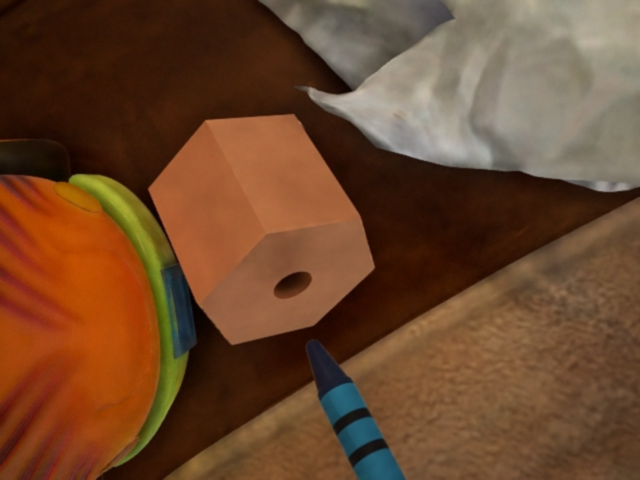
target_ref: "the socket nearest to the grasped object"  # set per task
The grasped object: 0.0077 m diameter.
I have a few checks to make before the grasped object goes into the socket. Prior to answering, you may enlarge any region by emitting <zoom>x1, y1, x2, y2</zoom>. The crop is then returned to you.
<zoom>170, 220, 430, 480</zoom>
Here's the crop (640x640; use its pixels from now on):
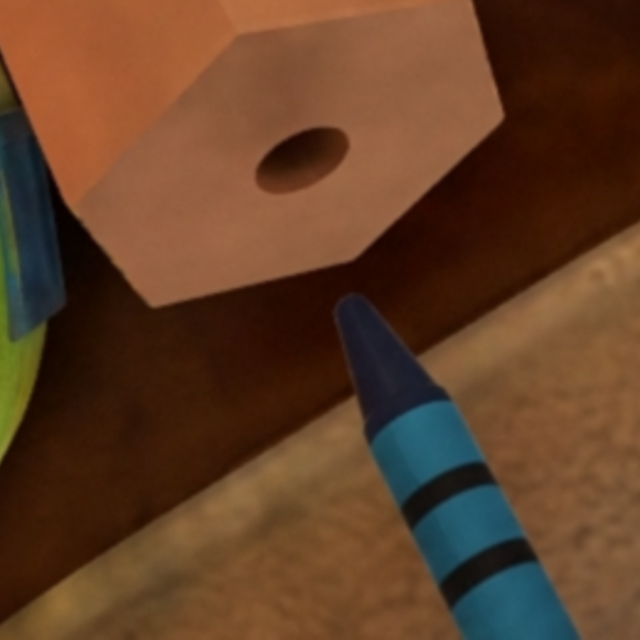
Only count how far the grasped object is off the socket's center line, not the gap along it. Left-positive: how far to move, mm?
-2 mm
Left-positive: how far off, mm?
2 mm
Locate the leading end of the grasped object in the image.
(346, 299)
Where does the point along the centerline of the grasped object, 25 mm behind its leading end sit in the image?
(487, 572)
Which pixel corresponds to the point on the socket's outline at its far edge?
(314, 184)
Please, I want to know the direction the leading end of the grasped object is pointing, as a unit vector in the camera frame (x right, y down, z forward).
[-0.43, -0.73, 0.53]
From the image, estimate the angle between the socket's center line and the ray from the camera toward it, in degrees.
59°
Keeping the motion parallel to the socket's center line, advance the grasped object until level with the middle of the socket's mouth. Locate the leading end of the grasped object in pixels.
(280, 173)
